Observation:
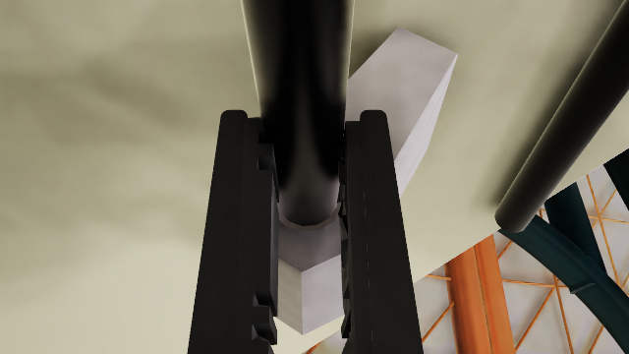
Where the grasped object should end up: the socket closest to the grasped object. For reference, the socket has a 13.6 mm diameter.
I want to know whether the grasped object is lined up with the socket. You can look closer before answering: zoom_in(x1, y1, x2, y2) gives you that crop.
zoom_in(210, 0, 460, 250)
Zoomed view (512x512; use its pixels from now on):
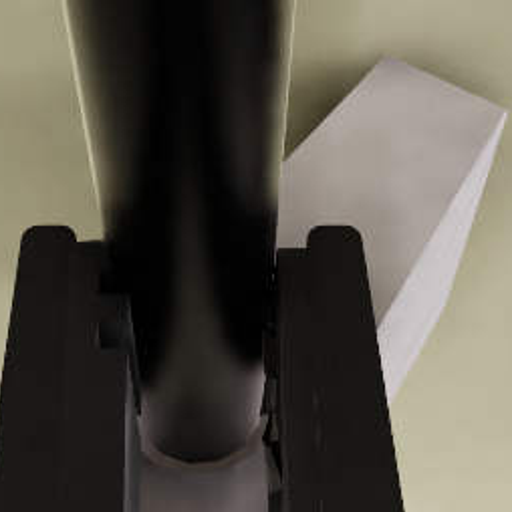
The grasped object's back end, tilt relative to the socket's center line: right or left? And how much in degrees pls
Left, 1 deg
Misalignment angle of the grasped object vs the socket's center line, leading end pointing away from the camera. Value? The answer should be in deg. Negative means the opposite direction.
+6
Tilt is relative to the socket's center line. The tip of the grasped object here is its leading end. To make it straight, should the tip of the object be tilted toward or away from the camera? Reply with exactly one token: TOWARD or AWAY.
TOWARD
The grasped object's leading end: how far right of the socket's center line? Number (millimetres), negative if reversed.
0.0
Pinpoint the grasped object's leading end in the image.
(198, 402)
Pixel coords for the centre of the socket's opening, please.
(198, 406)
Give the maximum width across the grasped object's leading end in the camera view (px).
129 px
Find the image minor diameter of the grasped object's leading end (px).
117 px
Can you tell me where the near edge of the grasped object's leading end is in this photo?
(198, 464)
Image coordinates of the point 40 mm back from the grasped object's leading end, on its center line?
(186, 132)
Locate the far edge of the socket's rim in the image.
(197, 342)
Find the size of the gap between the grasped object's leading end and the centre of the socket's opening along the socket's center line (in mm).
0.9 mm
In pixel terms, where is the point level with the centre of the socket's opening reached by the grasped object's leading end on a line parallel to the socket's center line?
(198, 407)
